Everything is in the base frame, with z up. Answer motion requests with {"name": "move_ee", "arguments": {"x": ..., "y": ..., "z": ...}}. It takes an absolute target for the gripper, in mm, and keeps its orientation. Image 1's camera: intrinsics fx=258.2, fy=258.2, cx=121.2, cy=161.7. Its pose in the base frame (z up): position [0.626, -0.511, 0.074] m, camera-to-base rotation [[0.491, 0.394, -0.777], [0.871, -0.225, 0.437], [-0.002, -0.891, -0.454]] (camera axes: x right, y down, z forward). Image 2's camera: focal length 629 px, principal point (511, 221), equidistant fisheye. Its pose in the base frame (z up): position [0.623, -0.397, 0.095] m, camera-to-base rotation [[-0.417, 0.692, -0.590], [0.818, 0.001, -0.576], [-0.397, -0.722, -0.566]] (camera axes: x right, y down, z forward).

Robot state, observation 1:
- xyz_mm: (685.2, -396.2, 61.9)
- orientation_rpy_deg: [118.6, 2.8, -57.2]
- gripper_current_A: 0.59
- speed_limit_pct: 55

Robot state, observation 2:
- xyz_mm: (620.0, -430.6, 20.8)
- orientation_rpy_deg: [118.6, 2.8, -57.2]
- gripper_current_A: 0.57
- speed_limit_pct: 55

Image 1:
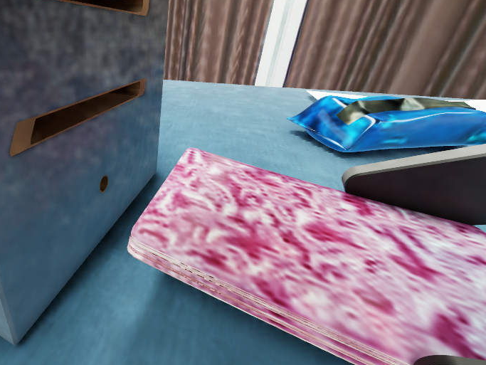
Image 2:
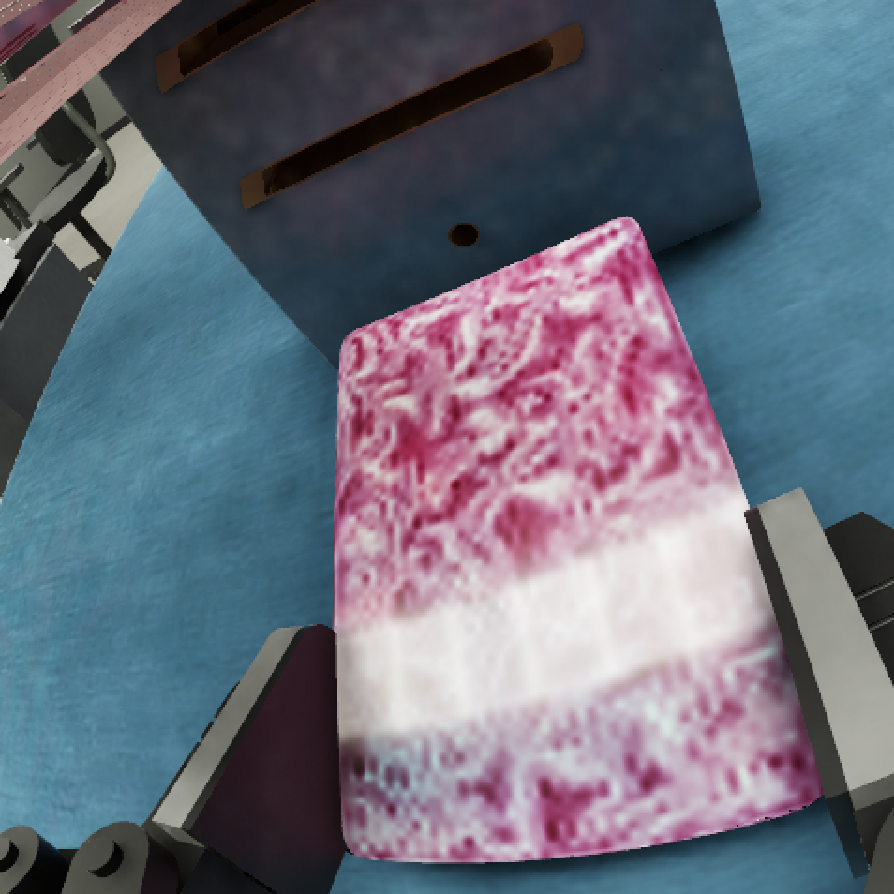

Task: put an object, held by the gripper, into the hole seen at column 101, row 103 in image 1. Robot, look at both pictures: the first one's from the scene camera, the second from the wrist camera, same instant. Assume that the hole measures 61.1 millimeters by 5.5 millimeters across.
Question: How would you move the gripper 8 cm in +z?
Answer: {"name": "move_ee", "arguments": {"x": 620.0, "y": -430.6, "z": 100.8}}
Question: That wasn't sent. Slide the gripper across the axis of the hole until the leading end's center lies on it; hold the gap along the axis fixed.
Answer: {"name": "move_ee", "arguments": {"x": 621.4, "y": -432.7, "z": 45.9}}
